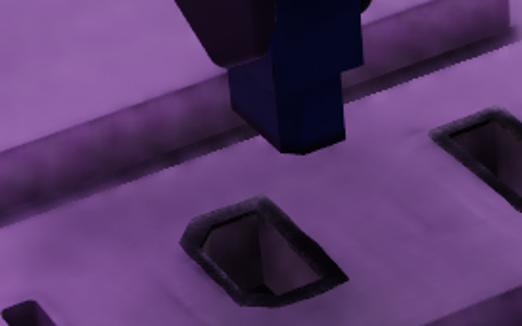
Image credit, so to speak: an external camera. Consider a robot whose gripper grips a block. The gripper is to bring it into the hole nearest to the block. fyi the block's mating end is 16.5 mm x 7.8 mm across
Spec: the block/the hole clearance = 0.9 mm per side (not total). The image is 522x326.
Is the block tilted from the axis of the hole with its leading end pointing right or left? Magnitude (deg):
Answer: left, 0.4°
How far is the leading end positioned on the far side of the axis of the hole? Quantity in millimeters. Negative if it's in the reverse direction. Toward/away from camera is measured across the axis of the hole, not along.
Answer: +5
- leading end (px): (284, 120)
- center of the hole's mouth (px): (255, 255)
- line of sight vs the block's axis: 58.6°
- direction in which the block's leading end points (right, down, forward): [0.06, 0.80, 0.60]
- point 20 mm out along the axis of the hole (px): (239, 117)
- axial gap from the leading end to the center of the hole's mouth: 16 mm
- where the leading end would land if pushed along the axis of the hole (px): (295, 226)
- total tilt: 0.5°
